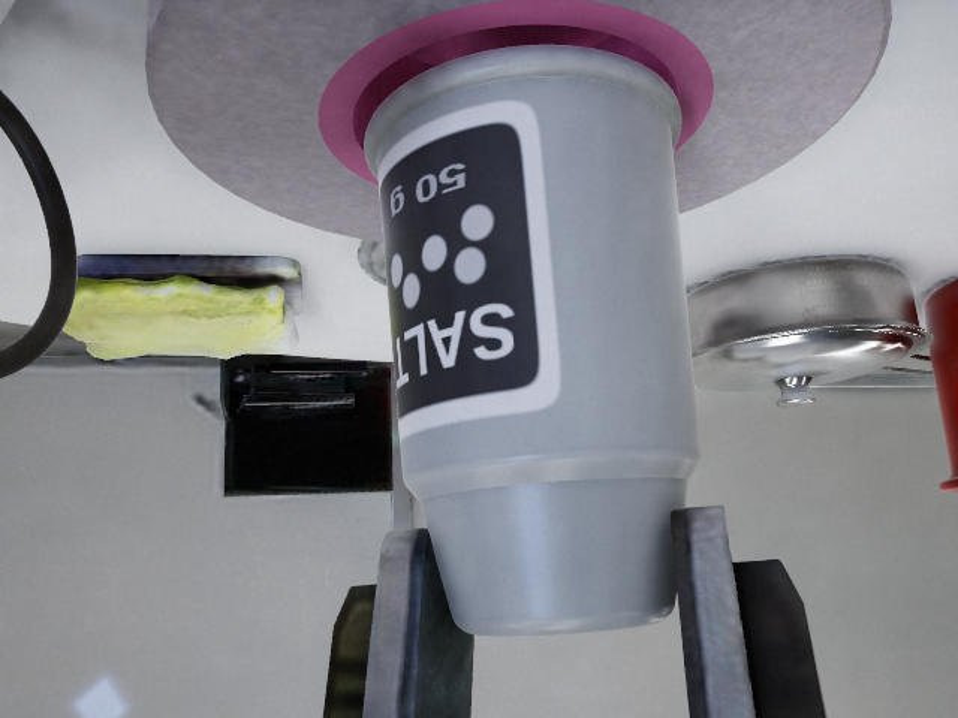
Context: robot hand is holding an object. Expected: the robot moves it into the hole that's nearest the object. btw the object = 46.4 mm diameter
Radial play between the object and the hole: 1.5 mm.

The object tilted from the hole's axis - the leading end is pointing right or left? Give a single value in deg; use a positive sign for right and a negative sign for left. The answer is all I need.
-1

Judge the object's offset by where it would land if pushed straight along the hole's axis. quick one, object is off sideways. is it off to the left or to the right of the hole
to the right

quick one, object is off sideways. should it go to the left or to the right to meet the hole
to the left

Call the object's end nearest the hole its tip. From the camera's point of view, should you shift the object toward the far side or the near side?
The far side

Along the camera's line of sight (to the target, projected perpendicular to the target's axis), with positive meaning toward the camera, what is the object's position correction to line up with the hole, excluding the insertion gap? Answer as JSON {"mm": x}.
{"mm": -3.4}

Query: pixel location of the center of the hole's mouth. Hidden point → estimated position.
(514,124)

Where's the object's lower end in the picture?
(520,131)

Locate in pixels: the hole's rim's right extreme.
(676,109)

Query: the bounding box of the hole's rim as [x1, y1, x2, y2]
[353, 24, 678, 193]

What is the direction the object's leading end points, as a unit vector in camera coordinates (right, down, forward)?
[-0.07, -0.97, 0.24]

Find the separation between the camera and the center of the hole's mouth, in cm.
13.4 cm

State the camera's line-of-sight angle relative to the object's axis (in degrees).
61

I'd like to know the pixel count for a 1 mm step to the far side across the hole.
3.3

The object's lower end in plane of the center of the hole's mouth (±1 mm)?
no

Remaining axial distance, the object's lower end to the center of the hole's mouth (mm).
3.0 mm

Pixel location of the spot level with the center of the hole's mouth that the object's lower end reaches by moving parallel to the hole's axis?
(519,113)
